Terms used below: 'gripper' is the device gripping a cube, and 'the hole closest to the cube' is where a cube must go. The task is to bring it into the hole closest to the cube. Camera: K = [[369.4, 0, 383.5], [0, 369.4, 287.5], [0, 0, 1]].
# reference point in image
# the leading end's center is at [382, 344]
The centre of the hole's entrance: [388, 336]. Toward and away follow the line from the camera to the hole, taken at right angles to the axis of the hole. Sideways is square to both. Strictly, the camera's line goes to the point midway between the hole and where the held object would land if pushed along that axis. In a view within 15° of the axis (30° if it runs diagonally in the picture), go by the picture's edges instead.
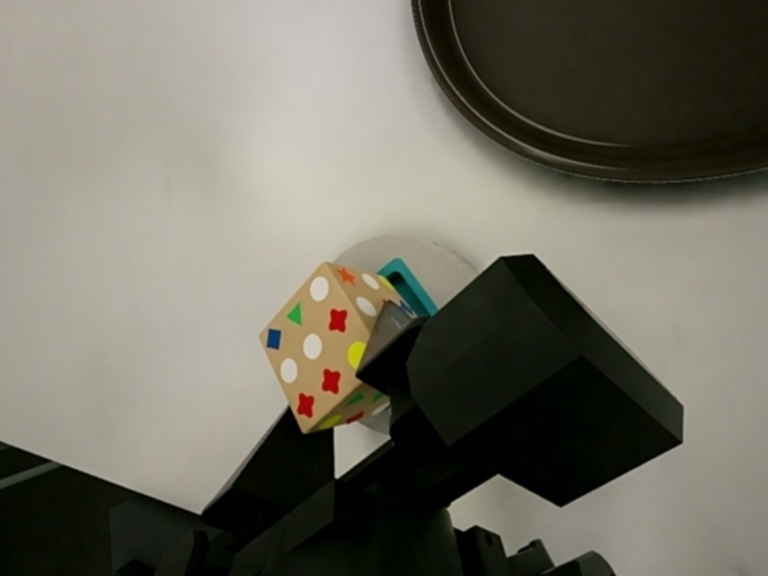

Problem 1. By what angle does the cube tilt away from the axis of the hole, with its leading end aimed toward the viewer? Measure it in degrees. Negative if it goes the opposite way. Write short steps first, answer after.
Leading end at [382, 344]
50 mm back along its center line: [322, 346]
If it were straight, that would be at [331, 363]
The difference has a component of 5.0 px away from the viewer
At about 1.78 px/mm, that's 5.0 / 1.78 = 2.8 mm
Its tail end leans asin(2.8 / 50) = 3° that way, so its leading end points toward the viewer
So: 3
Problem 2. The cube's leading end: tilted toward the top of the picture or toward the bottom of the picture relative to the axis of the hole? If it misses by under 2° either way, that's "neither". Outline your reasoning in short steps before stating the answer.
Leading end at [382, 344]
50 mm back along its center line: [322, 346]
If it were straight, that would be at [331, 363]
The difference has a component of 19.0 px toward the top of the picture
At about 2.21 px/mm, that's 19.0 / 2.21 = 8.6 mm
Its tail end leans asin(8.6 / 50) = 10° that way, so its leading end points toward the bottom of the picture
So: down
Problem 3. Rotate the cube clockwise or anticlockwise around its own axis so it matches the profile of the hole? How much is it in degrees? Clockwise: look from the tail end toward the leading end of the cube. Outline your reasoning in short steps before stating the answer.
Across its leading end, its midline runs from [356, 309] to [411, 384]
Matched to the hole, that would run from [360, 305] to [406, 388]
So it's rolled about 8° anticlockwise
So: clockwise, 8°
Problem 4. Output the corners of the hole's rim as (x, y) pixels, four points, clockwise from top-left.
[331, 324], [395, 266], [456, 349], [382, 403]
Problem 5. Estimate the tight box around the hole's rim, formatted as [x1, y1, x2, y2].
[331, 266, 456, 403]
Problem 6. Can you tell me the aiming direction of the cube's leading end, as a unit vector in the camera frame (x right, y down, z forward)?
[0.55, 0.11, 0.83]
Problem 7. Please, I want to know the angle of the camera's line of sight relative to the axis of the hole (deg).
28°
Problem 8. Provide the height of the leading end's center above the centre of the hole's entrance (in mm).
11.2 mm
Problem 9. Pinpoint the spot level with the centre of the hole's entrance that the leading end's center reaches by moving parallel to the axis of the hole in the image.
[390, 341]
